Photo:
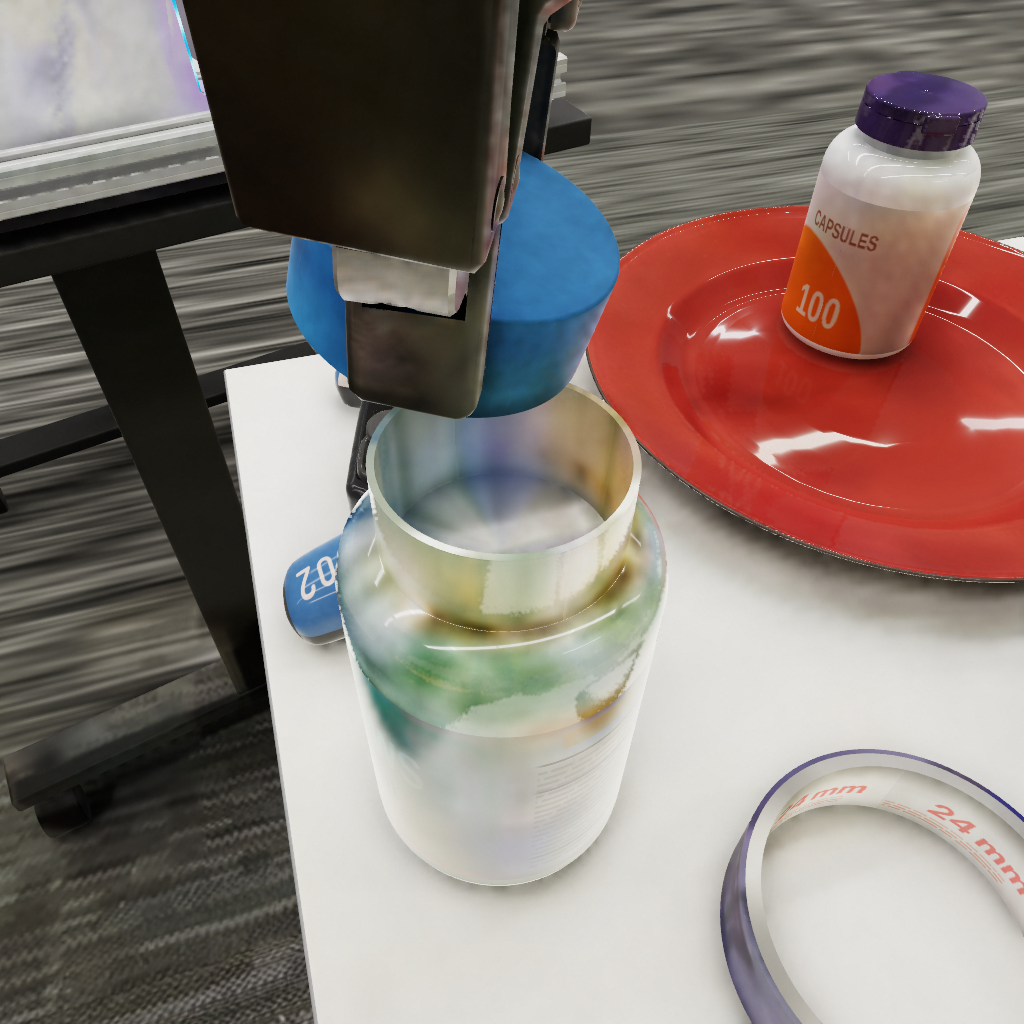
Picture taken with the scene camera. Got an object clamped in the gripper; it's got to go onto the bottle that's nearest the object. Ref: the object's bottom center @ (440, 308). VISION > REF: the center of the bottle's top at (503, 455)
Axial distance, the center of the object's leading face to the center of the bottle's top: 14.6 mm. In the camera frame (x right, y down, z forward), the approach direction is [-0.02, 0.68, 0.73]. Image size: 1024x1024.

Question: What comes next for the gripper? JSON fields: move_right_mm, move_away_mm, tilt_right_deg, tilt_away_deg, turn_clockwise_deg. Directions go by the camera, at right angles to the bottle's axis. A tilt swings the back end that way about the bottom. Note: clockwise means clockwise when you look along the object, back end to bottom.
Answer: {"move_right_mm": 11.8, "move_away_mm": -27.4, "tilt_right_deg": -15, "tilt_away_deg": 5, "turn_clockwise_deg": 0}

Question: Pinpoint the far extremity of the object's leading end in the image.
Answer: (444, 223)

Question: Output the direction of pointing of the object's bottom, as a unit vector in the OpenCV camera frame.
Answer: [-0.29, 0.60, 0.75]

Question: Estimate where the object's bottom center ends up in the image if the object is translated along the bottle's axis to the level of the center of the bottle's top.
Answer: (443, 367)

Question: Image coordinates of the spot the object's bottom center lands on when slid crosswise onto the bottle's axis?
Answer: (504, 395)
